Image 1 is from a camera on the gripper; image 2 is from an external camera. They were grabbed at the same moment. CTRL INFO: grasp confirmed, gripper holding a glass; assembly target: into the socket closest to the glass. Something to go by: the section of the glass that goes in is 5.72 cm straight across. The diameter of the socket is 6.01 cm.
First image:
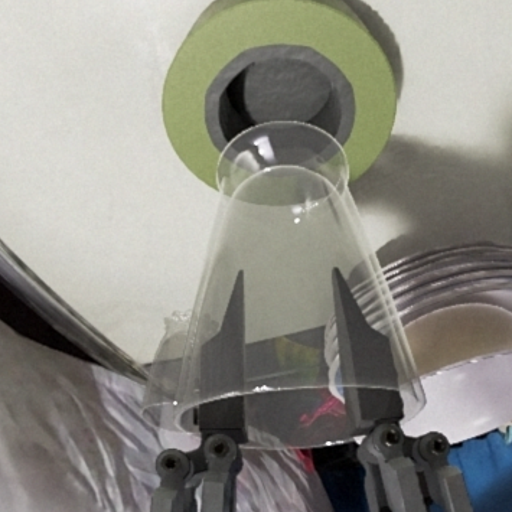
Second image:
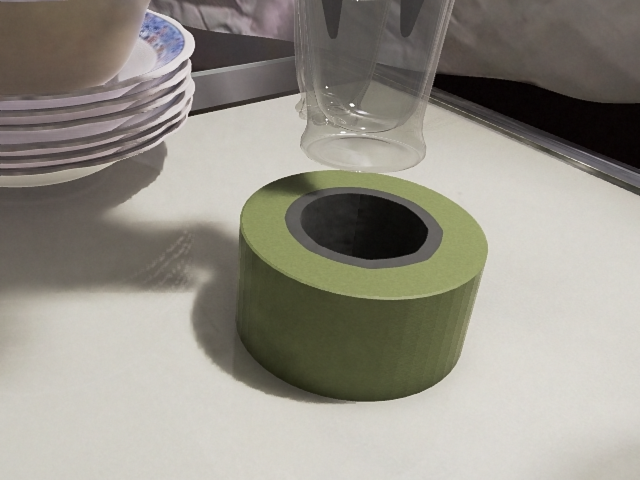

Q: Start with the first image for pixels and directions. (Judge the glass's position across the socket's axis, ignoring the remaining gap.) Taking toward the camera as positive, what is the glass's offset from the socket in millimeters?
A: -11.5 mm
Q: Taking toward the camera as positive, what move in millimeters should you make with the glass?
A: 11.5 mm
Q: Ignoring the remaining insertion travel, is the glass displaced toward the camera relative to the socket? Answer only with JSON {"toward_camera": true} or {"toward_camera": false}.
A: {"toward_camera": false}
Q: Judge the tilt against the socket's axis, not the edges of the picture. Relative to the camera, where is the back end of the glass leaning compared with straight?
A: Away from the camera
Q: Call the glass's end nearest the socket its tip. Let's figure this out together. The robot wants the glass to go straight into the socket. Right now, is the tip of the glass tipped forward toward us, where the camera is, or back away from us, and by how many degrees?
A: Forward toward us, 7 degrees.
